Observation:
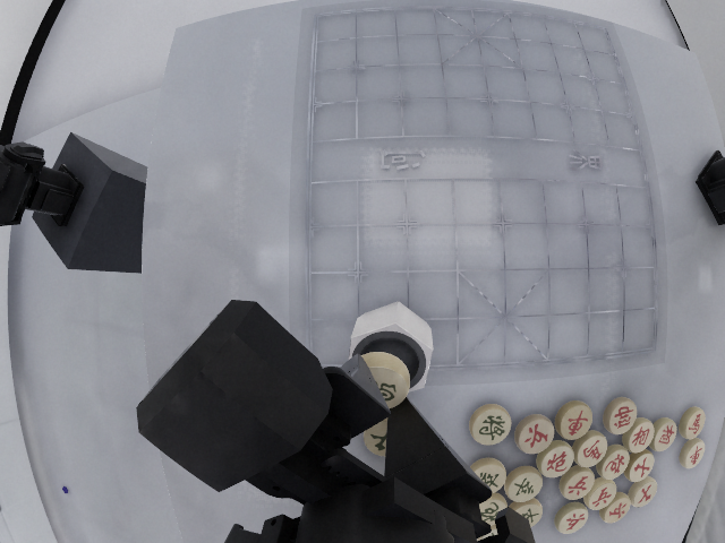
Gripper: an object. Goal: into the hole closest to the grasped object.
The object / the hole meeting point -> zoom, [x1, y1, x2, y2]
[310, 280, 450, 420]
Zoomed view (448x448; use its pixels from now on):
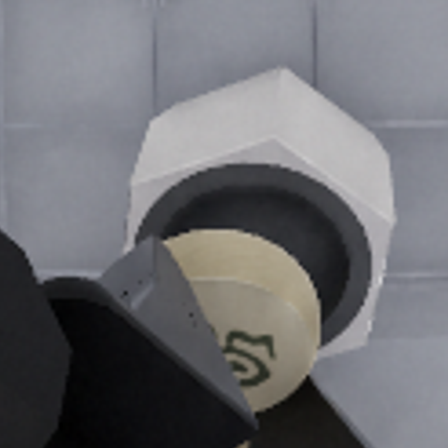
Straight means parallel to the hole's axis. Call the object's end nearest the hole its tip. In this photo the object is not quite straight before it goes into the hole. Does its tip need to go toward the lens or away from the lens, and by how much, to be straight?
Away from the lens, 6°
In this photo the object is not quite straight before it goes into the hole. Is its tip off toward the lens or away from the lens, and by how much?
Toward the lens, 6°
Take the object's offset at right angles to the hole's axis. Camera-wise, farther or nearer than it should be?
Nearer
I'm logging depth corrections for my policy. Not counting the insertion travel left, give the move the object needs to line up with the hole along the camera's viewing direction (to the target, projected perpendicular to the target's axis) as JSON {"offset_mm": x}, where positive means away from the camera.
{"offset_mm": 2.3}
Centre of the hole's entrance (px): (251, 269)
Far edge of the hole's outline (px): (240, 345)
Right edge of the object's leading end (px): (315, 312)
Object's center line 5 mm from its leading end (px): (218, 320)
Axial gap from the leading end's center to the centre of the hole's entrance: 16.4 mm
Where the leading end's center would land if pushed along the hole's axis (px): (227, 256)
